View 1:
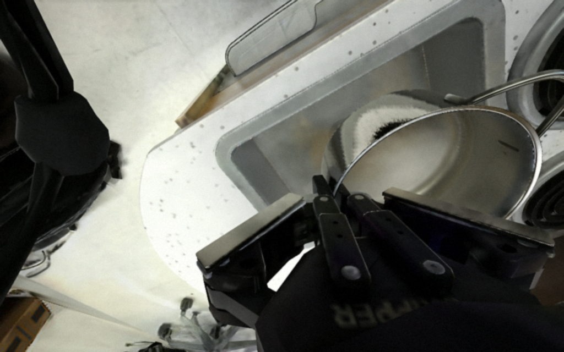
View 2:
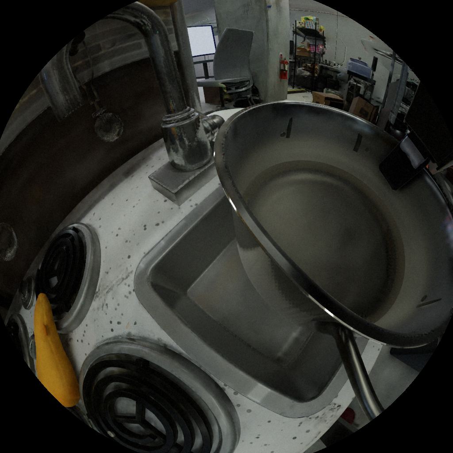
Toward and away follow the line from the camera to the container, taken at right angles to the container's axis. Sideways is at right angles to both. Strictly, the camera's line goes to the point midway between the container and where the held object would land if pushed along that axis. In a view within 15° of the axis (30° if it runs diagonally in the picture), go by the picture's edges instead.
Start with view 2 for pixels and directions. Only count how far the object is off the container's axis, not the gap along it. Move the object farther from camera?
Yes
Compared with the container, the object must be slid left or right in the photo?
Left
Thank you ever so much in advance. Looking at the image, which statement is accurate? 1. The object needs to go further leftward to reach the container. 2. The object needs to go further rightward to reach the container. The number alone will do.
1
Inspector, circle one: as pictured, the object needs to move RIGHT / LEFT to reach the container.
Left
